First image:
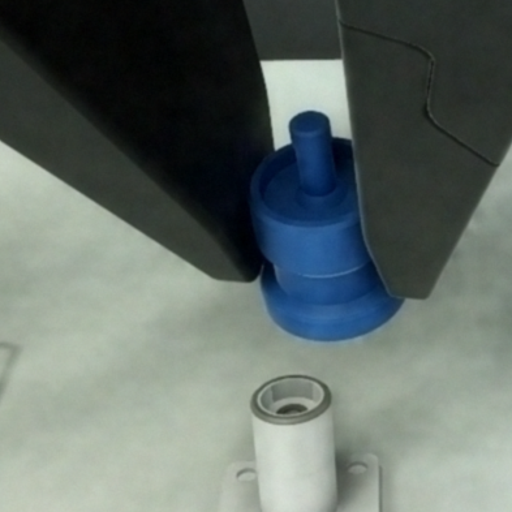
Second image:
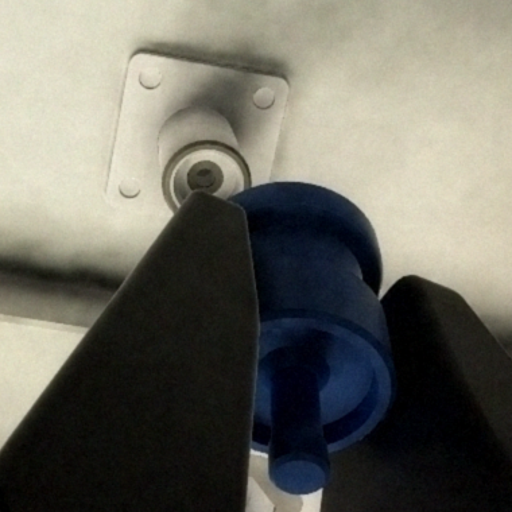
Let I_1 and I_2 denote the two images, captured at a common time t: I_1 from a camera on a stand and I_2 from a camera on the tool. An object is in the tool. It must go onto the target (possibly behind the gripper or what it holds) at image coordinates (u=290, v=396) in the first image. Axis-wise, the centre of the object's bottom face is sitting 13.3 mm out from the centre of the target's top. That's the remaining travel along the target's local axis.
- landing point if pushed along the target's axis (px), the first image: (343, 397)
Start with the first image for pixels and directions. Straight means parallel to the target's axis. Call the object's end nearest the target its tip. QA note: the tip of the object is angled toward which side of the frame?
Right
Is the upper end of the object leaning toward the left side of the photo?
Yes
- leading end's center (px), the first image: (337, 289)
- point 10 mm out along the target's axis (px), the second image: (216, 221)
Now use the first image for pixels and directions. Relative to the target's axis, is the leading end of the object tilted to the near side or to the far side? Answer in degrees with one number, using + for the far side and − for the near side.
15.4
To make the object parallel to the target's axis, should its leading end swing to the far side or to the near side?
near side
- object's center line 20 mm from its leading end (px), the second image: (297, 448)
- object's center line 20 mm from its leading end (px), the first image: (312, 140)
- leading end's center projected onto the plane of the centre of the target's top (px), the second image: (263, 202)
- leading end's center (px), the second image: (285, 255)
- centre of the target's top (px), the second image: (207, 185)
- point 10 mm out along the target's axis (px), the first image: (284, 316)
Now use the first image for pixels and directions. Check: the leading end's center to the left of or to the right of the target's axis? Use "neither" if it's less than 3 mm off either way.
right
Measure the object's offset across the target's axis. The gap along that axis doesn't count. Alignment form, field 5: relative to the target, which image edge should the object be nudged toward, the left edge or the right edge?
Left edge
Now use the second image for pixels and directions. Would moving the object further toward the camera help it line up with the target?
Yes
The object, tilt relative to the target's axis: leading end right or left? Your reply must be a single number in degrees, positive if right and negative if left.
10.6
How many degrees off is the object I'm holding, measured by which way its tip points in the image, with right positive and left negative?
10.6°
